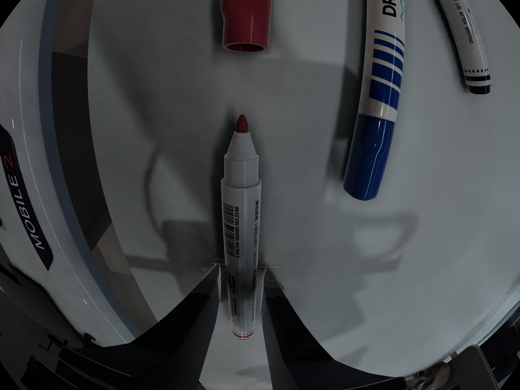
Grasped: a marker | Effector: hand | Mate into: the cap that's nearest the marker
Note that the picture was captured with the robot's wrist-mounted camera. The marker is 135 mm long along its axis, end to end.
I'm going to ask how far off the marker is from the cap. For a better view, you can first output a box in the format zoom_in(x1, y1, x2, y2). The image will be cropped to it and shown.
zoom_in(160, 0, 390, 230)
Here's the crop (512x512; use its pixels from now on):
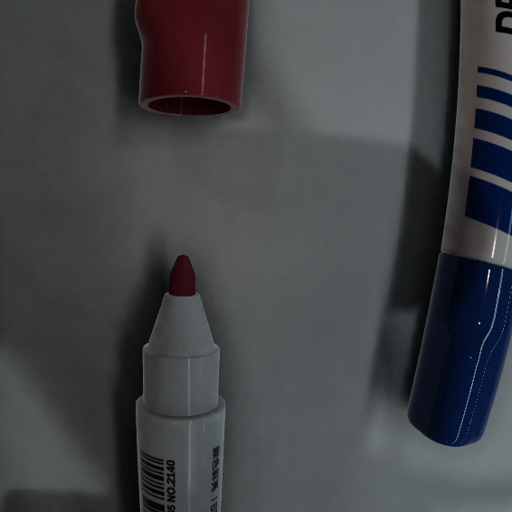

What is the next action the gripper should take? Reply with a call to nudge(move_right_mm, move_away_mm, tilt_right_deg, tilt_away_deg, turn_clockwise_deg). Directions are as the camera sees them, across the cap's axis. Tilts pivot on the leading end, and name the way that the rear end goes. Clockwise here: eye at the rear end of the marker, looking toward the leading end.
nudge(-0.3, 1.8, -1, 0, 0)

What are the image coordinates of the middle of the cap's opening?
(189, 106)

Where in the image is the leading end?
(183, 254)

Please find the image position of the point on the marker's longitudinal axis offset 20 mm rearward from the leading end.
(180, 380)

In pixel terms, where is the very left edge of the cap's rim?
(147, 105)

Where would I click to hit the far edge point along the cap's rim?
(189, 114)

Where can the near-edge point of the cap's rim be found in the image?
(190, 96)

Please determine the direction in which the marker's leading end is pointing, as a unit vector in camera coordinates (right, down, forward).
[0.04, -0.90, -0.44]

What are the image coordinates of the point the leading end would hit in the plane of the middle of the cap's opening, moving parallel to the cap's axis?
(191, 104)
